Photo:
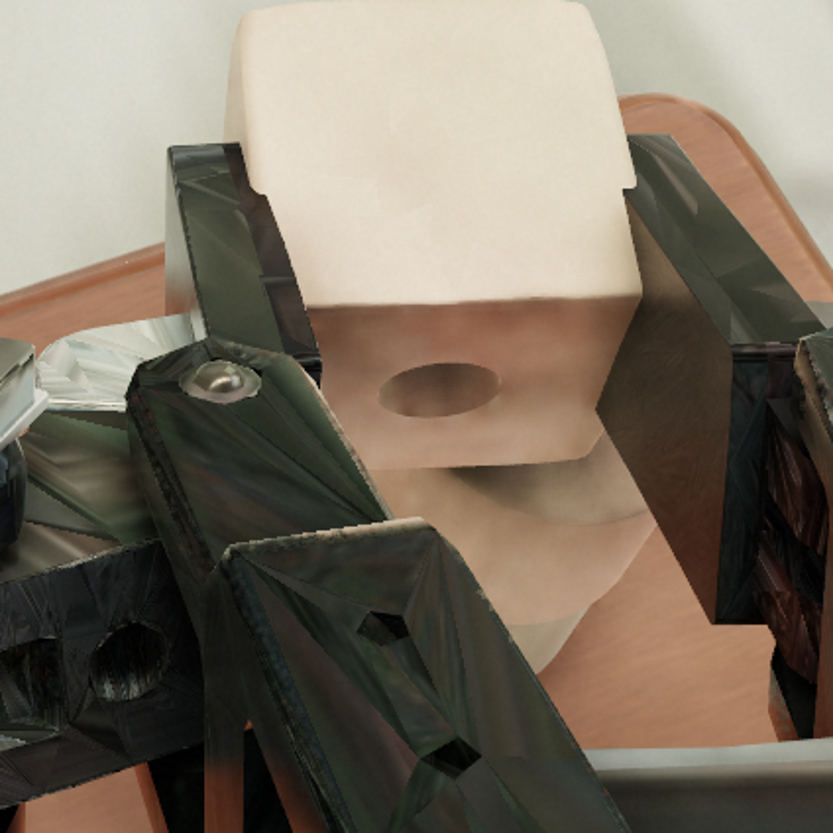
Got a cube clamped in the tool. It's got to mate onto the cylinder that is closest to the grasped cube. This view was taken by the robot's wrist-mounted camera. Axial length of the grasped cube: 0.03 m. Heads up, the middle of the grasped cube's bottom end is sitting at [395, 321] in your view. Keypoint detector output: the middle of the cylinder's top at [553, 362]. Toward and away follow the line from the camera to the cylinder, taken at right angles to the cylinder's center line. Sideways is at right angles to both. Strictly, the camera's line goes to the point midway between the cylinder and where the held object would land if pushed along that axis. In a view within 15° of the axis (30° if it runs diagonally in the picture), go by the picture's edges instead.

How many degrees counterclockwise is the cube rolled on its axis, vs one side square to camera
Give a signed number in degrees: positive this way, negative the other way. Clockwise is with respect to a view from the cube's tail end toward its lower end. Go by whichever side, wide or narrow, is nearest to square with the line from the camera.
+20

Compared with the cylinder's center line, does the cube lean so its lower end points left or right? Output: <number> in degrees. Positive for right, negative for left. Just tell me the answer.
+1

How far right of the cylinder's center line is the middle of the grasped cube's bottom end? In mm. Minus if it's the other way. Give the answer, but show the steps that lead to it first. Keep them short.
Lower end at [395, 321], cylinder at [553, 362]
Gap along the axis ≈ 2.1 mm
Pushed straight on, it lands at [392, 331]
Its miss has a component of 162.6 px left
Scale that way ≈ 11.56 px/mm
Offset = 162.6 / 11.56 = 14.1 mm
=> -14.1

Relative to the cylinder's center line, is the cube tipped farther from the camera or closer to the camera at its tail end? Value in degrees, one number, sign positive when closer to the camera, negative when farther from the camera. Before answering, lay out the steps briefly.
If it were straight, the cube would be seen about 26° from end-on
It's seen about 29° from end-on
Its tail end leans 29 - 26 = 3° farther from the camera, so its lower end points closer to the camera
=> -3

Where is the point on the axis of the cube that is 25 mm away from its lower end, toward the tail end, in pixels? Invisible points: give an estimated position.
[431, 173]

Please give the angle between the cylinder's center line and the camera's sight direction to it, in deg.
27°

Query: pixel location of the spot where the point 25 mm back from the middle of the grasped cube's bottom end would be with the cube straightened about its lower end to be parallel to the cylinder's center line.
[433, 184]
